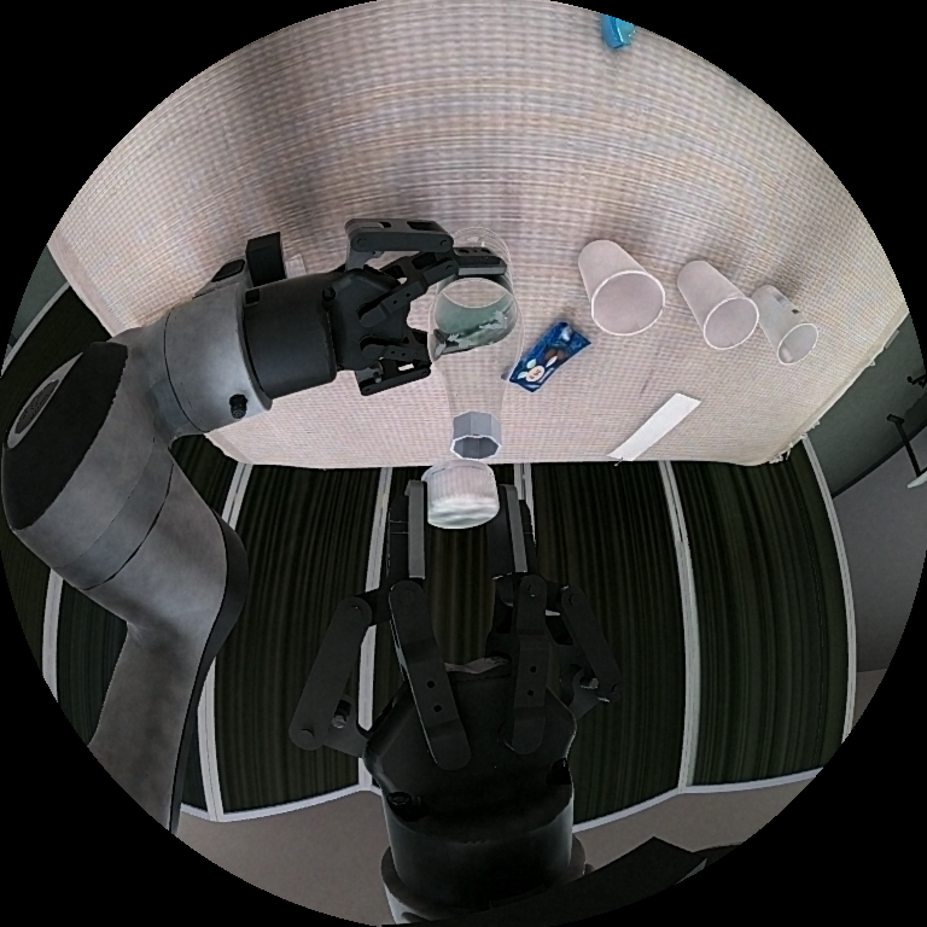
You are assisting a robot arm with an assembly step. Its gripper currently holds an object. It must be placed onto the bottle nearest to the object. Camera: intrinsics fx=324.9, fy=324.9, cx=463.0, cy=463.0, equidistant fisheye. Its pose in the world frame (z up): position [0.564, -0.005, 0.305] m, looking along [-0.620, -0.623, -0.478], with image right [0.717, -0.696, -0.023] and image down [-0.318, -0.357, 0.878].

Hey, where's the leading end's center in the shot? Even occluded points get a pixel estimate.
(457, 479)
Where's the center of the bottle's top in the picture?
(475, 448)
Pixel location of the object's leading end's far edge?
(458, 496)
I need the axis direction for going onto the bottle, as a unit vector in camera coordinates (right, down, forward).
[0.02, -0.88, 0.48]
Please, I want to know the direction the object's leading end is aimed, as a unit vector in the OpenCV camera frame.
[-0.10, -0.83, 0.54]
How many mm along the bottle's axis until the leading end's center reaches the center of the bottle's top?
24 mm
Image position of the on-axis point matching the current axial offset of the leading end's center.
(475, 491)
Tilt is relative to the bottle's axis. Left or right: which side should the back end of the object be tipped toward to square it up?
Left
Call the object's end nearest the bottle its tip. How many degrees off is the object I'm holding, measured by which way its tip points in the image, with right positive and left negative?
-7°
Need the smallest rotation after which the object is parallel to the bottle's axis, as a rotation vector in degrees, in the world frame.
[-2, -8, 0]
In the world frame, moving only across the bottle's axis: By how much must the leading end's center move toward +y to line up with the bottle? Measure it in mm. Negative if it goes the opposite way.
-15
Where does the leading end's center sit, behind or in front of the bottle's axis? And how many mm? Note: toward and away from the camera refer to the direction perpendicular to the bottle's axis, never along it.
13 mm in front
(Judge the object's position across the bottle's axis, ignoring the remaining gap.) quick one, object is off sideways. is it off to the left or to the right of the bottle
to the left
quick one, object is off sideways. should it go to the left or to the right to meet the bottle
to the right
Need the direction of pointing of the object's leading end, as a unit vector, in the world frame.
[-0.14, 0.03, -0.99]
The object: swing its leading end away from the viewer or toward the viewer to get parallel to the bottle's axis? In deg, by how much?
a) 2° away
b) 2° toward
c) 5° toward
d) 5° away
c
